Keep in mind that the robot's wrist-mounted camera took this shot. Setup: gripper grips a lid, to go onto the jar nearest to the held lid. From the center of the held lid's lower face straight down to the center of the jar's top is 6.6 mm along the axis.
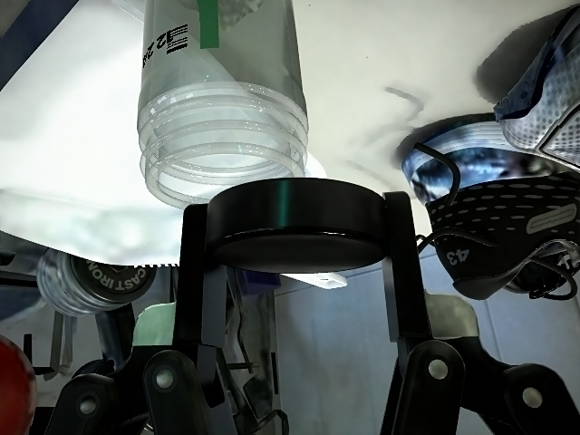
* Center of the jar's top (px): [227, 188]
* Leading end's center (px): [297, 212]
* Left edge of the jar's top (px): [147, 192]
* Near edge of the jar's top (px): [217, 149]
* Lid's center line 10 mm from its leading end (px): [297, 246]
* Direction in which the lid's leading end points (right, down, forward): [0.00, -0.95, 0.32]
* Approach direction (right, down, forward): [-0.08, -0.94, 0.34]
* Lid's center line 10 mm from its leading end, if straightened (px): [300, 246]
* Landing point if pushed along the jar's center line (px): [295, 191]

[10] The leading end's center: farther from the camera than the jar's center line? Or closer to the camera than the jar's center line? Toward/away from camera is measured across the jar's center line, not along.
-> Farther

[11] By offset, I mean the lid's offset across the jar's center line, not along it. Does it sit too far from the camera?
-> Yes.

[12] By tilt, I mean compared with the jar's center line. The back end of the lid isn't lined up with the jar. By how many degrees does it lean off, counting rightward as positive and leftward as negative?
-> -4.6°

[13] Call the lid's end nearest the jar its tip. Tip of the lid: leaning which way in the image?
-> Right

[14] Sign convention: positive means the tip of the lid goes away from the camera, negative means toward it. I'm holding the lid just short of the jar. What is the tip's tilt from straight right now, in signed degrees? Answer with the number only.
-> -1.7

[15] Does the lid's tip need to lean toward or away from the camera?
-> It needs to lean away from the camera.

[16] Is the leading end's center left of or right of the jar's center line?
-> Right
